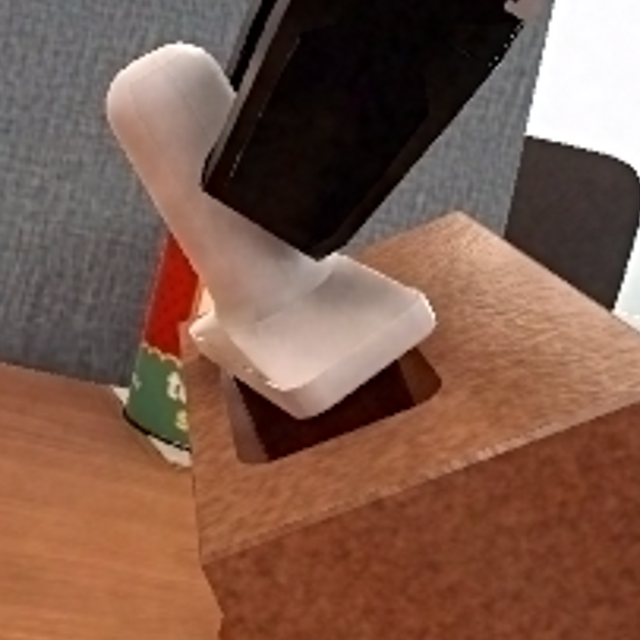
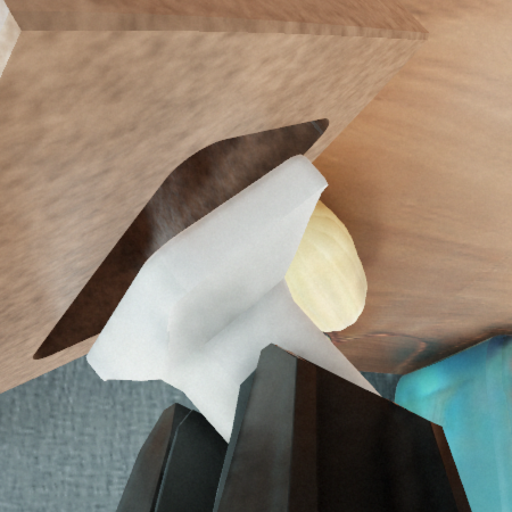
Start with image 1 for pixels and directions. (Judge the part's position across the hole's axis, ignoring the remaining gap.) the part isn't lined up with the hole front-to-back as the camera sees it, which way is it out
back, away from the camera

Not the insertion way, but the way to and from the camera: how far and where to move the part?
0.6 mm closer to the camera

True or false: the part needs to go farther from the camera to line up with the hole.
False

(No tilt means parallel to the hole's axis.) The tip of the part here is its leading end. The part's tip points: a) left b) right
b

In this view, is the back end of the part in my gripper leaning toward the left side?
Yes

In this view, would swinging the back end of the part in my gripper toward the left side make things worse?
Yes

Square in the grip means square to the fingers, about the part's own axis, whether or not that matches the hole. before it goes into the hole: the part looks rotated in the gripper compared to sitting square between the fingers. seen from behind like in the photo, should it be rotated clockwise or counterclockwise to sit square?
clockwise

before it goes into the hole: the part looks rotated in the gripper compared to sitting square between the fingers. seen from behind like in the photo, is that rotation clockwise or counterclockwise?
counterclockwise

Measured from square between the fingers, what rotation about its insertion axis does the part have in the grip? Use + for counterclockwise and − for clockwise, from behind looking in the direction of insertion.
16°

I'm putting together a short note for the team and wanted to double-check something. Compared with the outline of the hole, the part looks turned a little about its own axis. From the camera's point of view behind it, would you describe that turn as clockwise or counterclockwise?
Counterclockwise

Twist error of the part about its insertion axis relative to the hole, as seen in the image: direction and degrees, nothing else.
counterclockwise 18°
